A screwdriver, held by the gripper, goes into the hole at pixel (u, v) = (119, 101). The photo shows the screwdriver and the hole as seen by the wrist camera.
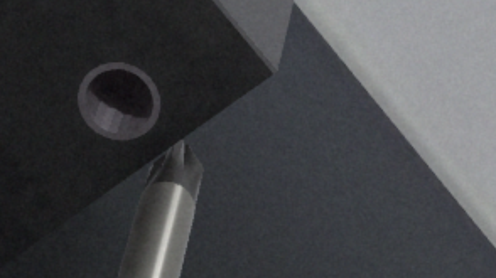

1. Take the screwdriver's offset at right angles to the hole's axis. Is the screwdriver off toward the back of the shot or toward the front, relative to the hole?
Toward the front
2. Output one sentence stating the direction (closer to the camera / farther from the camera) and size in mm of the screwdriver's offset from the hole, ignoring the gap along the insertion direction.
The screwdriver is 2.8 mm closer to the camera.
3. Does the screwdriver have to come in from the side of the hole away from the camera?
No
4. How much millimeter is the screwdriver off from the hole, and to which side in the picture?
7.6 mm to the right
